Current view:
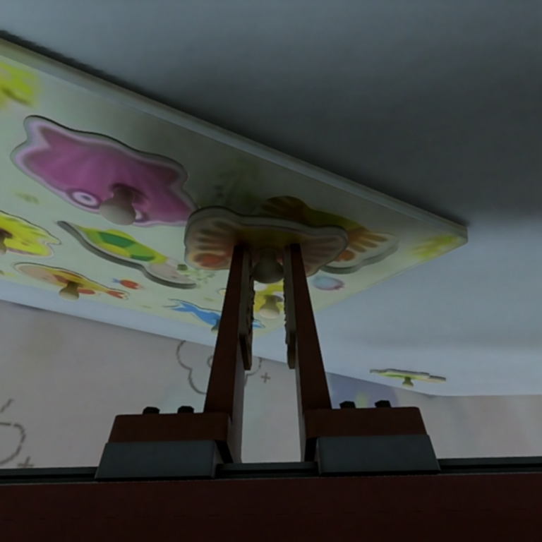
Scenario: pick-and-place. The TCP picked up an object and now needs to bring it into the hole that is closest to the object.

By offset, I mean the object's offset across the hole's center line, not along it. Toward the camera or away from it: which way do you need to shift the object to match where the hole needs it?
Away

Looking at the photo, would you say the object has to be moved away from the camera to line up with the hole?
Yes

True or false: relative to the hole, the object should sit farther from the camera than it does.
True

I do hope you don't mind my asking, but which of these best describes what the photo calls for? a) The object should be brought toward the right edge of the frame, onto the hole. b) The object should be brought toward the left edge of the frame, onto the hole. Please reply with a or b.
a

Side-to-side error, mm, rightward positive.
-21 mm

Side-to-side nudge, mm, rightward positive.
21 mm

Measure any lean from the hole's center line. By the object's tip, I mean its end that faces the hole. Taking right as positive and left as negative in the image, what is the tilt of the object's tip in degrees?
-9°

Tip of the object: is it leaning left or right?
Left.

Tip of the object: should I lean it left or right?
Right.

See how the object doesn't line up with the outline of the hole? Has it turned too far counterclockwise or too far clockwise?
counterclockwise
